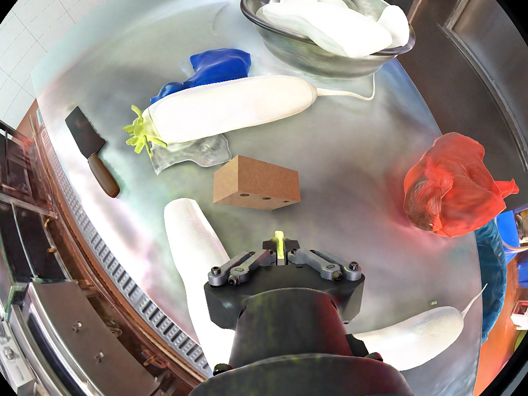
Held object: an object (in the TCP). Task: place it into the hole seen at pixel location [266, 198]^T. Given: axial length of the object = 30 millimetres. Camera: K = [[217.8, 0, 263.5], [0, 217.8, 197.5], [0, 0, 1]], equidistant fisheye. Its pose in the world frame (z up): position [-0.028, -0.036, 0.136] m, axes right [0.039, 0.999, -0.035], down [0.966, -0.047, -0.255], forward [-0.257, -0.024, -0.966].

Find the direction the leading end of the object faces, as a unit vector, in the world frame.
[-0.99, 0.01, -0.14]

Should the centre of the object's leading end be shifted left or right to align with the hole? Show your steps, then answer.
Leading end at (278, 230), hole at (266, 198)
Gap along the axis ≈ 32.1 mm
Pushed straight in, it lands at (277, 201)
Its miss has a component of 10.5 px right
Scale that way ≈ 0.95 px/mm
Offset = 10.5 / 0.95 = 11.1 mm
Final answer: left

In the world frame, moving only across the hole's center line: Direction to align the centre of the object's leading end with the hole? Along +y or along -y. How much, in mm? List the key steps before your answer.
Move right ≈ -11.1 mm, along [0.00, 1.00, 0.01]
Move to the far side ≈ -14.5 mm, along [0.00, 0.01, -1.00]
y: -11.1 × 1.0 + -14.5 × 0.01 = -11.2 mm
Final answer: -y, 11.2 mm

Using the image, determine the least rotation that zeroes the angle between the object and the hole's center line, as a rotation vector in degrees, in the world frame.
[0, 8, 1]

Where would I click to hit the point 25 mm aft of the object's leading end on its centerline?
(279, 254)

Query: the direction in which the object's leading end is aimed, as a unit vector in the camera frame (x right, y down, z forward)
[-0.02, -0.92, 0.39]

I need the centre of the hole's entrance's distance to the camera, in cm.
22.3 cm

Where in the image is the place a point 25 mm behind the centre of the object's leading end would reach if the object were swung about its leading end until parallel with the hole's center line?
(280, 254)

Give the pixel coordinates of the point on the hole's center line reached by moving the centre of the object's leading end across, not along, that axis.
(268, 229)
